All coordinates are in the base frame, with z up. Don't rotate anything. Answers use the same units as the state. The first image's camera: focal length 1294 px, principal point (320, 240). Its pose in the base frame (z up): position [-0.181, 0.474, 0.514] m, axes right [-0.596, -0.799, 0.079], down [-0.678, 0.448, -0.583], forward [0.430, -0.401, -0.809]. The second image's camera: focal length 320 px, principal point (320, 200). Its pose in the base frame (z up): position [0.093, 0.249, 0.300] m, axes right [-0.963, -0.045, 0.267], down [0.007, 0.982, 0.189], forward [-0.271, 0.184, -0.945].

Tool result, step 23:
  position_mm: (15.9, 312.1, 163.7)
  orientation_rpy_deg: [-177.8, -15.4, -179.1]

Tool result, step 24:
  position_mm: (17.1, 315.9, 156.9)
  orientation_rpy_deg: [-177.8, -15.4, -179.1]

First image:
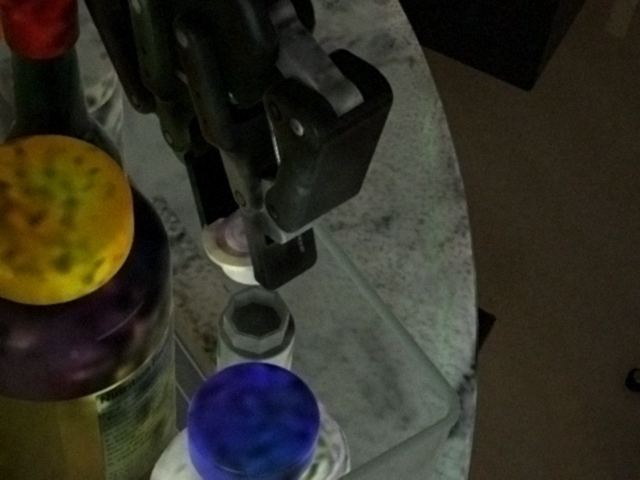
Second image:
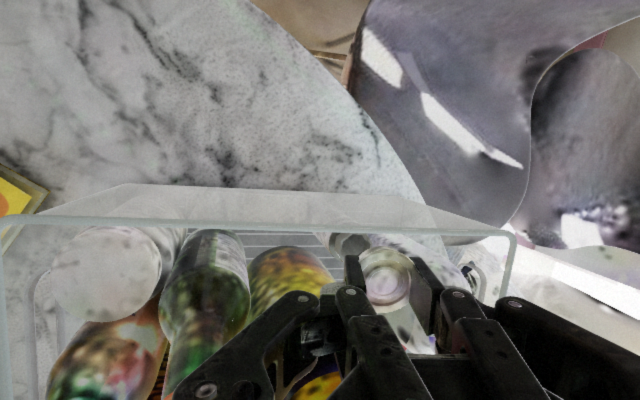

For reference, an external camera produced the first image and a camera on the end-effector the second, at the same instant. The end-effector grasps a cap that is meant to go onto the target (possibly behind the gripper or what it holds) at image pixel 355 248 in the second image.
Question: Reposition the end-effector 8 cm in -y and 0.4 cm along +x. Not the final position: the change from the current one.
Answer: (4.0, -80.0, 0.0)
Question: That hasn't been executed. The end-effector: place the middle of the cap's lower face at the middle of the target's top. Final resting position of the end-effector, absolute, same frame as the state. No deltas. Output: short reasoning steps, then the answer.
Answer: Now at (17.1, 315.9, 156.9)
Move by (-0.7, 0.8, -35.6)
x: 17.1 - 0.7 = 16.4
y: 315.9 + 0.8 = 316.7
z: 156.9 - 35.6 = 121.3
=> (16.4, 316.7, 121.3)
